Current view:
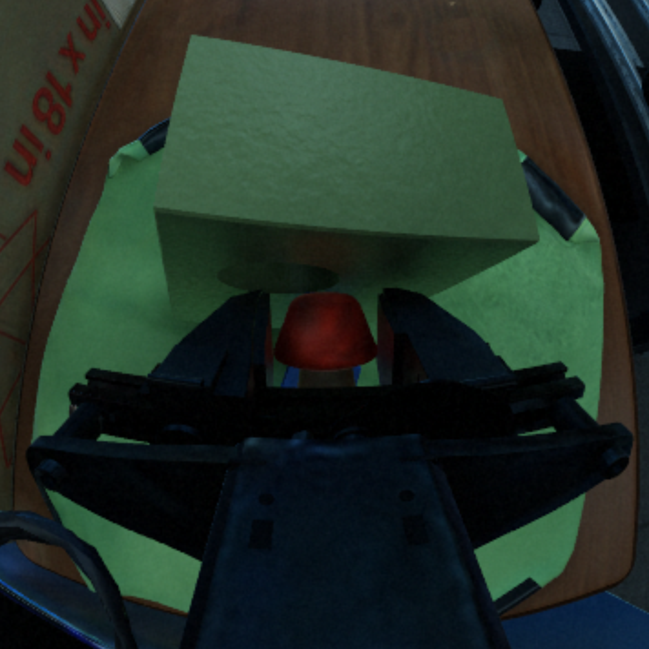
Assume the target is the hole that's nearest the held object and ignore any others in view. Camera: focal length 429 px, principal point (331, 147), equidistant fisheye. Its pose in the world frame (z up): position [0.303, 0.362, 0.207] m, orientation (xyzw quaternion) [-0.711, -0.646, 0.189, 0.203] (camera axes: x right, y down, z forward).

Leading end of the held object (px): (324, 292)
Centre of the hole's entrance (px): (278, 280)
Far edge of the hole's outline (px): (281, 293)
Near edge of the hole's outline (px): (275, 262)
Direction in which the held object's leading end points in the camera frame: [-0.02, -0.96, 0.28]
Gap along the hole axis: 3.3 mm
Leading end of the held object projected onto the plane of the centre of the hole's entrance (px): (324, 279)
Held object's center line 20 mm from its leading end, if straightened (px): (326, 370)

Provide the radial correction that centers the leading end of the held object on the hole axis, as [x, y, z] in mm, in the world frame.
[-0.7, -11.6, 0.1]

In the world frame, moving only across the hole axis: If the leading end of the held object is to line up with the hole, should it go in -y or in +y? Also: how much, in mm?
-y, 11.6 mm

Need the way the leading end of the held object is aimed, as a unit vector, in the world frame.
[-0.96, 0.07, 0.27]

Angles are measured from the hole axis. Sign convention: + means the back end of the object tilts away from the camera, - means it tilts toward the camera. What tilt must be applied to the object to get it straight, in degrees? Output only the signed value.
-16

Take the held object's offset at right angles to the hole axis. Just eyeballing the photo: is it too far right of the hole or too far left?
It's too far right.

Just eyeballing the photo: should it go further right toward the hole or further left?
It should go further left.
